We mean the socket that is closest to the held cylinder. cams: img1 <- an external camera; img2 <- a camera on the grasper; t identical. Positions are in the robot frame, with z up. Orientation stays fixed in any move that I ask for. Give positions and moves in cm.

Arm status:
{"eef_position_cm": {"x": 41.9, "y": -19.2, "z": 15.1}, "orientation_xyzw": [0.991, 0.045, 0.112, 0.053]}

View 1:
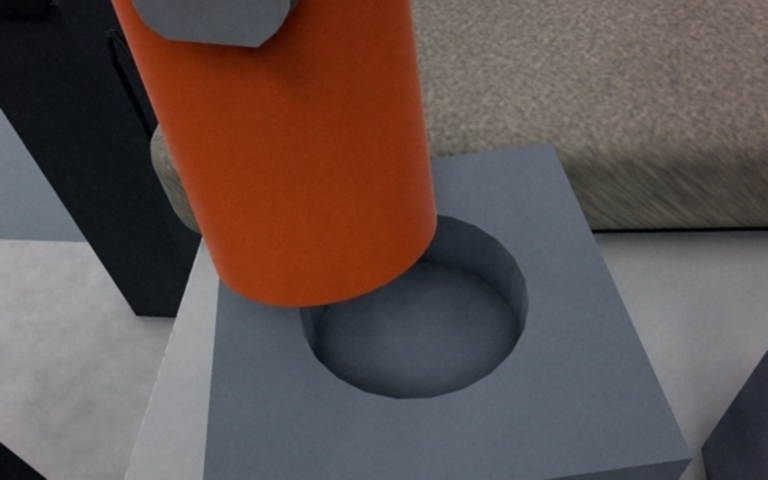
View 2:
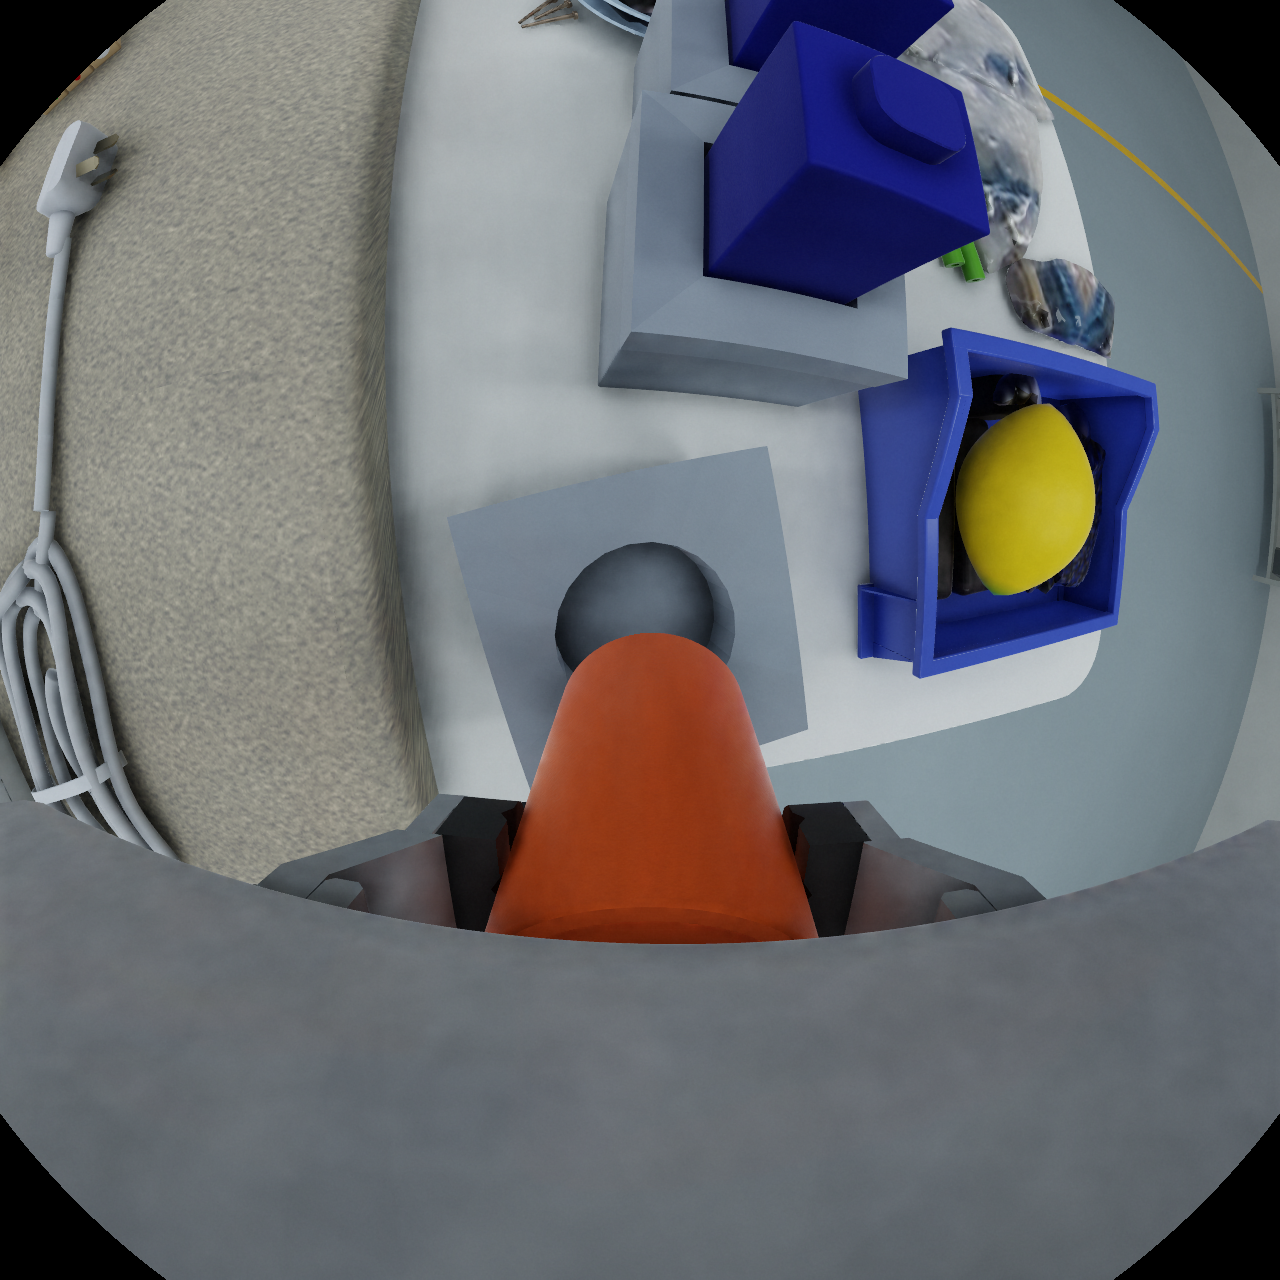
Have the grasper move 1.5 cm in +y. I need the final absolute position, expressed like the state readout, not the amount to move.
{"x": 41.9, "y": -17.7, "z": 15.1}
